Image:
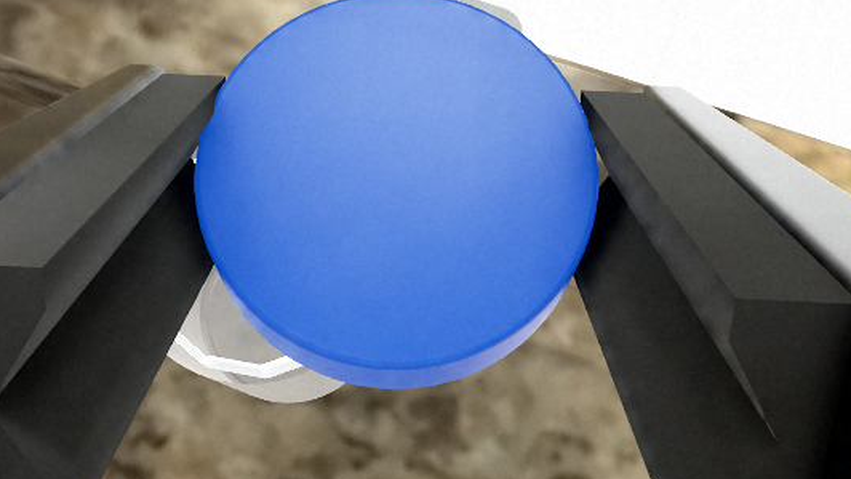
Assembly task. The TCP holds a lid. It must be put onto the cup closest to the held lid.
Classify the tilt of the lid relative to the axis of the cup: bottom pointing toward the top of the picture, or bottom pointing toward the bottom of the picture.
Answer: Down

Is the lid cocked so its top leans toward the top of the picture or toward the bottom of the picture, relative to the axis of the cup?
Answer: Up
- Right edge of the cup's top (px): [372, 253]
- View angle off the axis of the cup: 16°
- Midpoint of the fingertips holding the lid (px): [399, 162]

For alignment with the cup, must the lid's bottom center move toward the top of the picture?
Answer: Yes
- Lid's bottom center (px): [395, 203]
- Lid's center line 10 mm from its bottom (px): [396, 171]
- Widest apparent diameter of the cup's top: 236 px
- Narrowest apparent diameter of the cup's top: 225 px
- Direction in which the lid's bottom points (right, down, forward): [0.01, 0.25, 0.97]
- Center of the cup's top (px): [253, 254]
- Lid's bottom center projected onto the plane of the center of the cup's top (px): [399, 285]
